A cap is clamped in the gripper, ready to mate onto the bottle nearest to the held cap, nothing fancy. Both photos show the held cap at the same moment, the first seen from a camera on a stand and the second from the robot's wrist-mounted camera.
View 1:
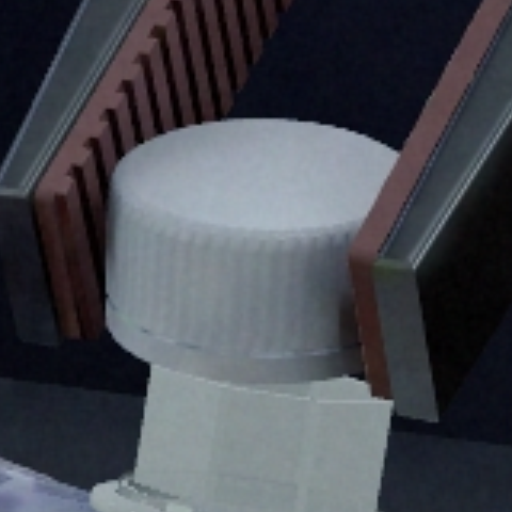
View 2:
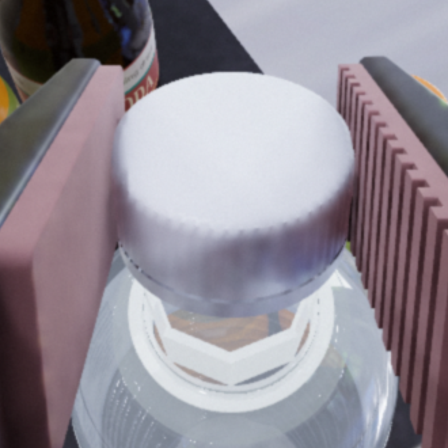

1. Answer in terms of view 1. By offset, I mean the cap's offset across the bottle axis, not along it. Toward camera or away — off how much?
4 mm toward the camera.
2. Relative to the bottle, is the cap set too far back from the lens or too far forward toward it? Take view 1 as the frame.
Too far forward toward the lens, 4 mm.
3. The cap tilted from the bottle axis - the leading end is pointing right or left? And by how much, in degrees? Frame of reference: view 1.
right, 6.9°
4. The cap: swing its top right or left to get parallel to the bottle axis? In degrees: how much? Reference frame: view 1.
right, 6.9°
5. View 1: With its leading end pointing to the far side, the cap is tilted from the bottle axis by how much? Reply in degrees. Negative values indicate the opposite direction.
+17.0
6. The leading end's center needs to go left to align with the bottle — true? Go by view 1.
no
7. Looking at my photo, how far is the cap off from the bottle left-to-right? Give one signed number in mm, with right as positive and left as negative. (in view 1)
-2 mm
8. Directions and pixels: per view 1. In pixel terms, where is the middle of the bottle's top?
[272, 378]
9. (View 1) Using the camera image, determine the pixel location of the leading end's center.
[263, 318]
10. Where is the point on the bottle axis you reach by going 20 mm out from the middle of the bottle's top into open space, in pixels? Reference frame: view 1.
[304, 174]
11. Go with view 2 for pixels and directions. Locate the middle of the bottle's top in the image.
[230, 272]
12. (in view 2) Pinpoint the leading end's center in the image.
[232, 225]
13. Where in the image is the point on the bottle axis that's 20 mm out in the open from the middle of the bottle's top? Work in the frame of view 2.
[230, 206]
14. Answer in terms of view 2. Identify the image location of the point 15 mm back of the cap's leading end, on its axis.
[232, 138]
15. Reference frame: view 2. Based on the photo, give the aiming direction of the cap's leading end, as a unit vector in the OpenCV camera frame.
[0.00, 0.73, 0.68]
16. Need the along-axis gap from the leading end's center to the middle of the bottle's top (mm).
6 mm
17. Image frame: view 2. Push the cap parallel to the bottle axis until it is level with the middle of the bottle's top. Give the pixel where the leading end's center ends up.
[232, 244]
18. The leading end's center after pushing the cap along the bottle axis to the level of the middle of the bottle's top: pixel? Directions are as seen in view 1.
[254, 380]
